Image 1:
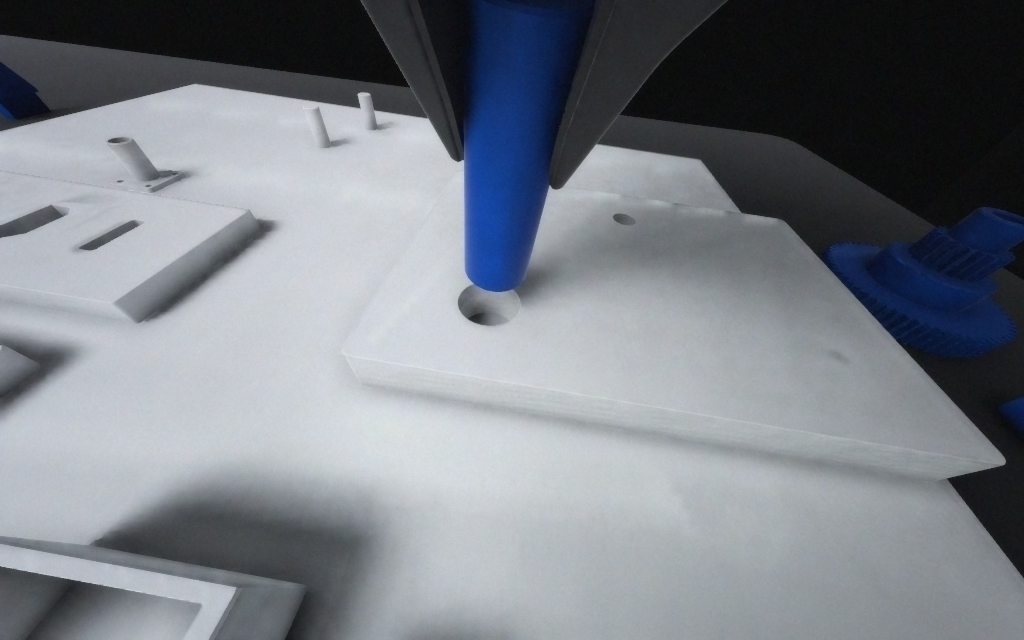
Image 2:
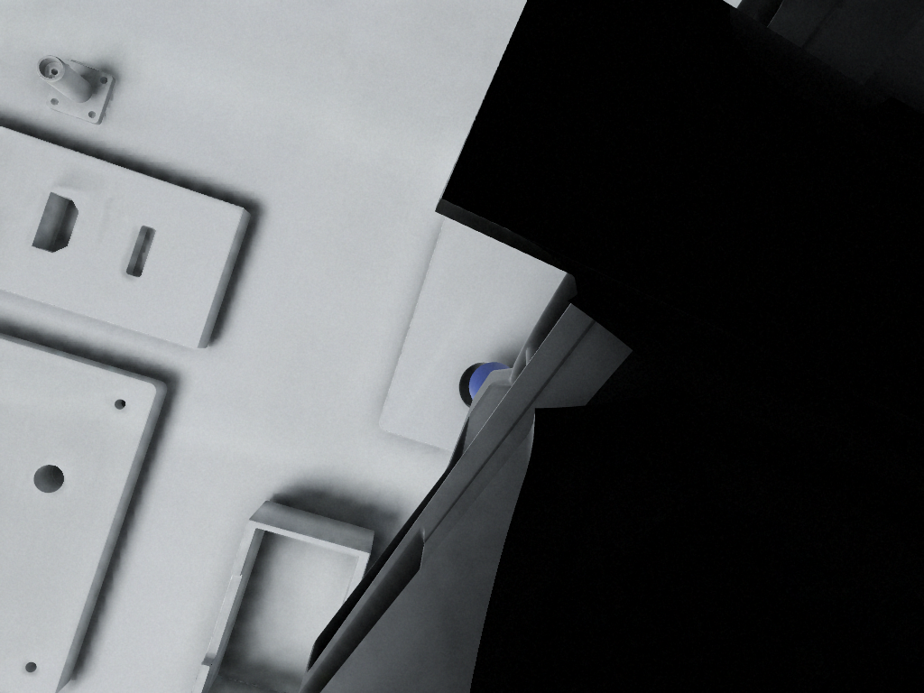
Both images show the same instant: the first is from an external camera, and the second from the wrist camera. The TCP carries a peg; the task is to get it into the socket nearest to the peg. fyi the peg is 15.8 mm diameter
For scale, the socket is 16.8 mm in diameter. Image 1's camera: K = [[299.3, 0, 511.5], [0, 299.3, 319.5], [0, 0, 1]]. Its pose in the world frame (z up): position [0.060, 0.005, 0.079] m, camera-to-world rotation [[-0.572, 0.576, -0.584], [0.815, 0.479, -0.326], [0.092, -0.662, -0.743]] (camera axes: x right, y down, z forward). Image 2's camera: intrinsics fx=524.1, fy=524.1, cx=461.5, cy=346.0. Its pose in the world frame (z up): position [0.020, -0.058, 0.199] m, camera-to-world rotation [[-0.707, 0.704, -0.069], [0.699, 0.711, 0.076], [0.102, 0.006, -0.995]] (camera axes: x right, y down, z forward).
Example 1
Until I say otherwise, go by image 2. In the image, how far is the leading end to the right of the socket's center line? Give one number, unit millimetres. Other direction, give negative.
1.4
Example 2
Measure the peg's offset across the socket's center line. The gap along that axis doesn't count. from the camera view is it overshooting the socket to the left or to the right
to the right
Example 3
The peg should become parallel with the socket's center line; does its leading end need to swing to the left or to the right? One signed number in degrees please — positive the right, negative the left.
0.6
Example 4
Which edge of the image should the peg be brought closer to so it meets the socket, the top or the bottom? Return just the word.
bottom
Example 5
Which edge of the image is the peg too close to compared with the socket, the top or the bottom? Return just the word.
top
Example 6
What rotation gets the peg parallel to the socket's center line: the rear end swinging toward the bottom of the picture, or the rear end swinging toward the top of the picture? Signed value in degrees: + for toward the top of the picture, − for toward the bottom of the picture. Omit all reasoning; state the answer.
9.9
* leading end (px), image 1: (495, 268)
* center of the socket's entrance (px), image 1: (489, 301)
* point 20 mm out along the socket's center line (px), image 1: (492, 239)
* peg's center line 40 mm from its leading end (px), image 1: (519, 80)
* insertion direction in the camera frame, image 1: [-0.09, 0.66, 0.74]
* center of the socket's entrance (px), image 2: (484, 387)
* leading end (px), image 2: (493, 385)
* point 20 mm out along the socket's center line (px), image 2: (493, 392)
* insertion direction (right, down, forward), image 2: [-0.10, -0.01, 0.99]
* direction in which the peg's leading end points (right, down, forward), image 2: [-0.11, -0.18, 0.98]
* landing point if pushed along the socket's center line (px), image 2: (488, 383)
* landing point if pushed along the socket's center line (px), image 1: (493, 298)
